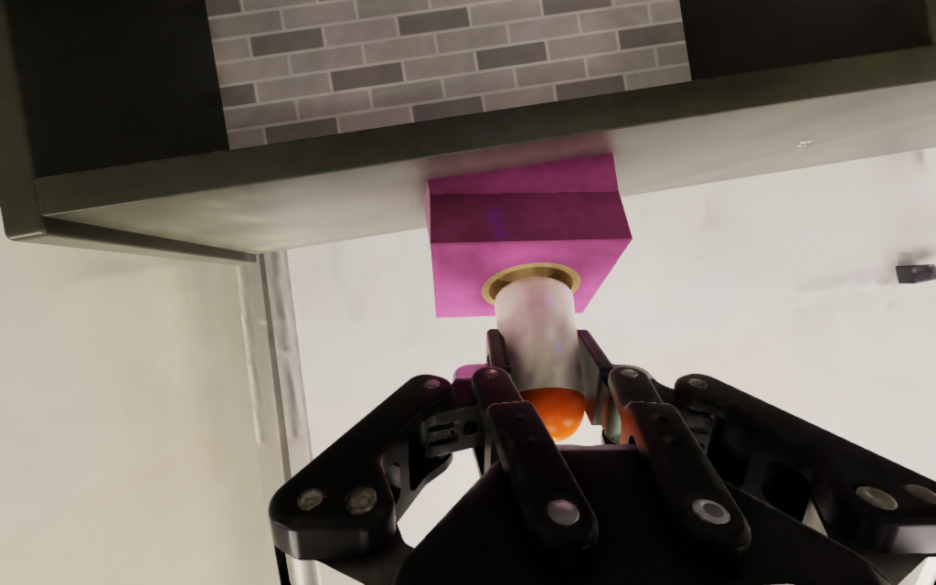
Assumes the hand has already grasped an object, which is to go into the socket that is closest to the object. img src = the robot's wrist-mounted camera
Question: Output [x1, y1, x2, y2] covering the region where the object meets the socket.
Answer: [420, 190, 710, 480]
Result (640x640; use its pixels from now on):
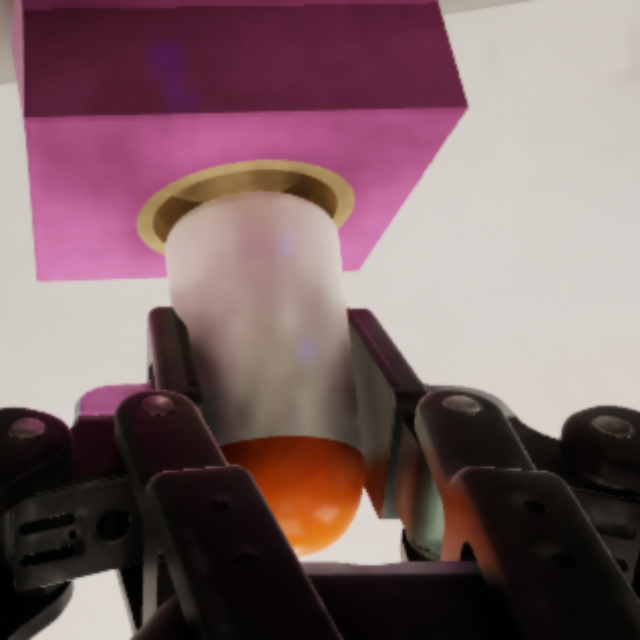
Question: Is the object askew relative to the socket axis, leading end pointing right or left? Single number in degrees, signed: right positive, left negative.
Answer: 1
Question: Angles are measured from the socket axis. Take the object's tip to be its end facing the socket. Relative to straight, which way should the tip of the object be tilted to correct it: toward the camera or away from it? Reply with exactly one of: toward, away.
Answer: toward
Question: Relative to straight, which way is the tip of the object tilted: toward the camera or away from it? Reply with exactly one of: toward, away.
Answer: away
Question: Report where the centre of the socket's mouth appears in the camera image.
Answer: [244, 217]
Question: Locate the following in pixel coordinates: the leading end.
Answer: [249, 234]
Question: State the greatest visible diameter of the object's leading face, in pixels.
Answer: 167
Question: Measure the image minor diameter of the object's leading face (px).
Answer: 89
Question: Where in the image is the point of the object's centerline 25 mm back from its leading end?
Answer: [262, 350]
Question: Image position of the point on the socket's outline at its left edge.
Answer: [153, 230]
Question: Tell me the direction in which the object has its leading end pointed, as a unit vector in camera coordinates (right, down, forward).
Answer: [-0.01, -0.83, 0.55]
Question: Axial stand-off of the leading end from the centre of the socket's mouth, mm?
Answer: 3.8 mm
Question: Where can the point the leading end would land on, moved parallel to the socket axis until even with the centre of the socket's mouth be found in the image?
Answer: [246, 217]
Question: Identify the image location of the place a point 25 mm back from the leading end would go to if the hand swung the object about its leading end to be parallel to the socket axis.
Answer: [266, 355]
